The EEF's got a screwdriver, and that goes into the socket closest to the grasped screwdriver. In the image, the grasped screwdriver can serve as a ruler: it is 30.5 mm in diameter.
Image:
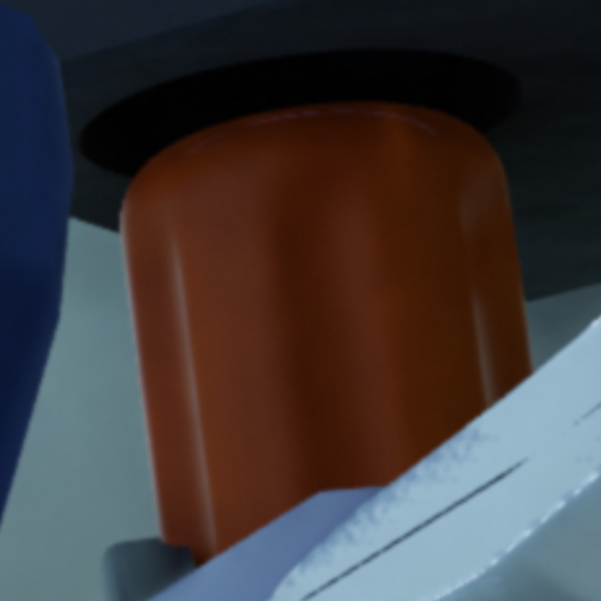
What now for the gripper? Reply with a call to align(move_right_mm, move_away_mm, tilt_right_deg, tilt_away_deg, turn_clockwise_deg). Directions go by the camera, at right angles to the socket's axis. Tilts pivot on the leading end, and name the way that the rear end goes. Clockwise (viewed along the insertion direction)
align(-0.1, -0.5, -1, 0, 0)

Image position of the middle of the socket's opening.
(300, 119)

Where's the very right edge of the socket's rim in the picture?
(523, 92)

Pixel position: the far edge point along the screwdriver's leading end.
(311, 196)

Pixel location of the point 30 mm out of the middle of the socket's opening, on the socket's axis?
(347, 490)

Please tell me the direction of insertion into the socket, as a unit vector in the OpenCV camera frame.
[-0.10, -0.93, 0.35]

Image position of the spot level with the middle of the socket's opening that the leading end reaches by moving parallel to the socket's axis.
(301, 121)

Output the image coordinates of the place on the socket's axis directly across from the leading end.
(304, 145)
